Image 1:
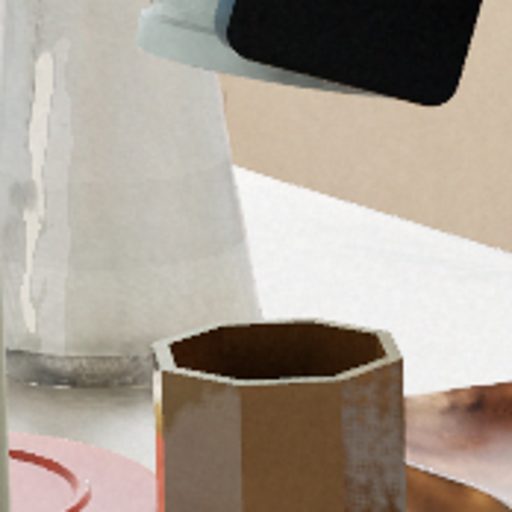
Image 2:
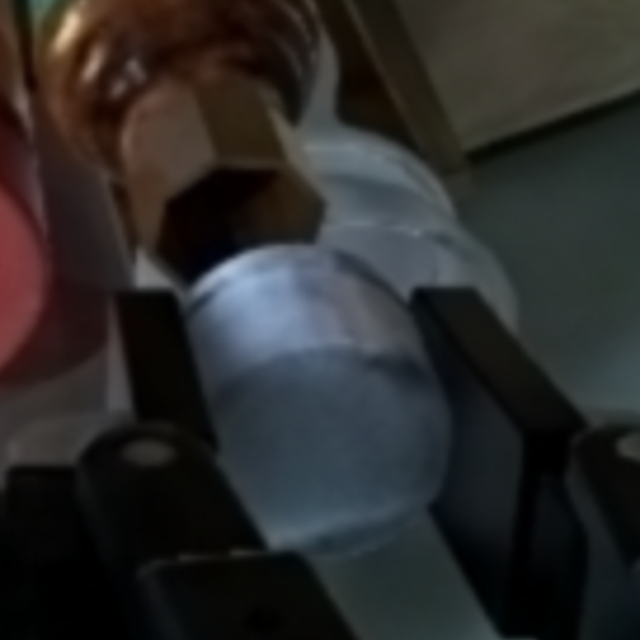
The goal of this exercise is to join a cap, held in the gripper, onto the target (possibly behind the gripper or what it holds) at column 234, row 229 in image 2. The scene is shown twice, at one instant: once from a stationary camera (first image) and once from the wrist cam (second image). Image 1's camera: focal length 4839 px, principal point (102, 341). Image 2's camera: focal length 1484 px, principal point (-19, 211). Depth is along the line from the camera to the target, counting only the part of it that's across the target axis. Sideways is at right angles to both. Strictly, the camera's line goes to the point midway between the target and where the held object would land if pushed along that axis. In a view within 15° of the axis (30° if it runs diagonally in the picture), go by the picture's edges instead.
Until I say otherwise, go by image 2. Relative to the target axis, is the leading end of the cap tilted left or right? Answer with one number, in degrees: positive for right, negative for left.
0
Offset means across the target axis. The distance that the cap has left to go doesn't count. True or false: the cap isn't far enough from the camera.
True
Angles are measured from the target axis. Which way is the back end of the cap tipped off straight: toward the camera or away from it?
The back end is tipped toward the camera.
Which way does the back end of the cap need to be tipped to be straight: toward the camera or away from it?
The back end needs to be tipped away from the camera.
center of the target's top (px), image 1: (277, 350)
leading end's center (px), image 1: (293, 71)
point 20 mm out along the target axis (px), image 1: (273, 141)
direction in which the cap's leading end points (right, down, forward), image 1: [-0.16, 0.98, 0.15]
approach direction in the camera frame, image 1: [0.03, 0.96, 0.26]
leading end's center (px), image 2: (286, 357)
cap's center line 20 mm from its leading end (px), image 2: (320, 459)
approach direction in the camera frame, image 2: [-0.07, -0.60, 0.79]
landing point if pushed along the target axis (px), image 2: (239, 217)
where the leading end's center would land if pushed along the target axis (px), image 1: (299, 349)
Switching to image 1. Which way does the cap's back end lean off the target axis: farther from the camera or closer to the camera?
farther
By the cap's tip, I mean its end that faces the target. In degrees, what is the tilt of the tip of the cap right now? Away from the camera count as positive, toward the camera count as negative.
-7°
